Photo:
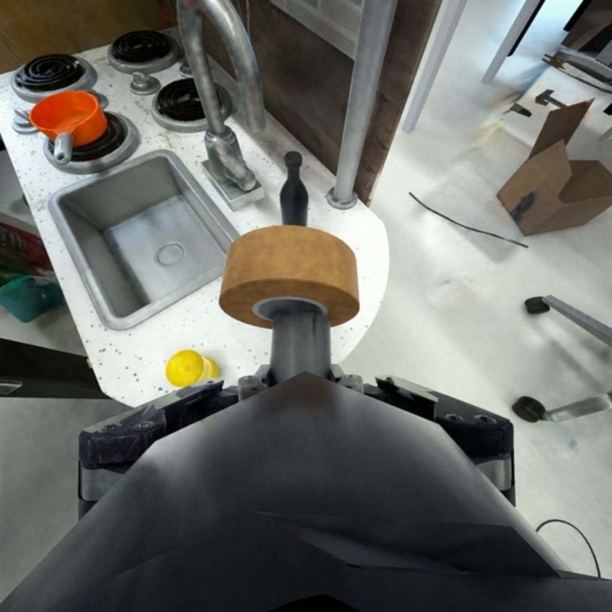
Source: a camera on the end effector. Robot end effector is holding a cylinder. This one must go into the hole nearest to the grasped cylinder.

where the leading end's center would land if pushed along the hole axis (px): x=301, y=319
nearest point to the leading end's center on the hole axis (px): x=290, y=314
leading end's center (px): x=301, y=321
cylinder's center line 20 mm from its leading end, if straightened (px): x=301, y=347

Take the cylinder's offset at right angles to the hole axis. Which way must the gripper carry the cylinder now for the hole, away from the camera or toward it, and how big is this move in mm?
Toward the camera, 16 mm.
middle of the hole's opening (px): x=290, y=312

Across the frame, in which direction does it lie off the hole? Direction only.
right

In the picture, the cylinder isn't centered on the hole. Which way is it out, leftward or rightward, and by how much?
Rightward, 9 mm
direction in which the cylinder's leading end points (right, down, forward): [0.01, -0.92, 0.38]
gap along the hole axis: 1 mm
